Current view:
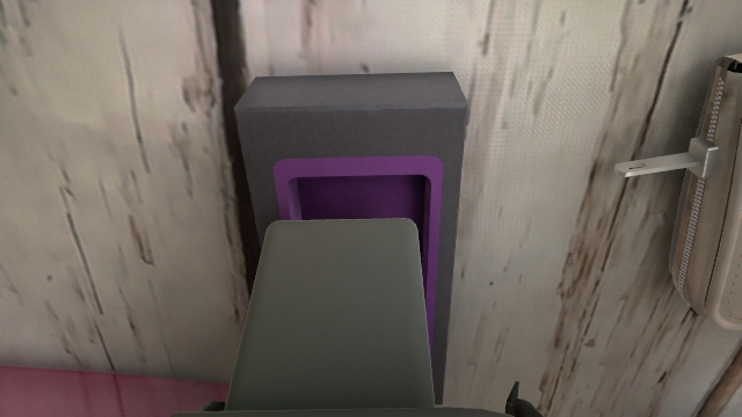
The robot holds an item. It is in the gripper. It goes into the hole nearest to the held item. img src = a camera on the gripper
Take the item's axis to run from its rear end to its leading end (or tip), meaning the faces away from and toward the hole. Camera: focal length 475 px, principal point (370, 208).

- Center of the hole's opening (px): (363, 282)
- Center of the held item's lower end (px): (350, 305)
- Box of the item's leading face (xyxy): [268, 214, 415, 369]
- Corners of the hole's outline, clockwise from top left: (284, 177), (431, 174), (423, 363), (311, 364)
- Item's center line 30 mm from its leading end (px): (345, 410)
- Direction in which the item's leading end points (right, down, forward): [0.00, -0.67, 0.74]
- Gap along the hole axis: 11.6 mm
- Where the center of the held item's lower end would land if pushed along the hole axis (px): (351, 278)
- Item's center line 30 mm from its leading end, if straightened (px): (344, 398)
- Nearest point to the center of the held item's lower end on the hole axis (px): (362, 310)
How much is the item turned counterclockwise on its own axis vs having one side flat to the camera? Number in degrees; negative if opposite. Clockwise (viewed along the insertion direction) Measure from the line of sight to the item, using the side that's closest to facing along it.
5
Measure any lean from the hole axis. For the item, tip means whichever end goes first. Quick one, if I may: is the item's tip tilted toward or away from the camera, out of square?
Toward
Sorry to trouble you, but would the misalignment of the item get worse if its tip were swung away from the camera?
No
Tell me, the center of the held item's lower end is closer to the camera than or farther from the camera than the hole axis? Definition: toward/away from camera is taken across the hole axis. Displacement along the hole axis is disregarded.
Closer
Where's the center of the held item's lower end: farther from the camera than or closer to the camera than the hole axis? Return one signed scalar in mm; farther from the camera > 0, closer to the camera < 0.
-1.7
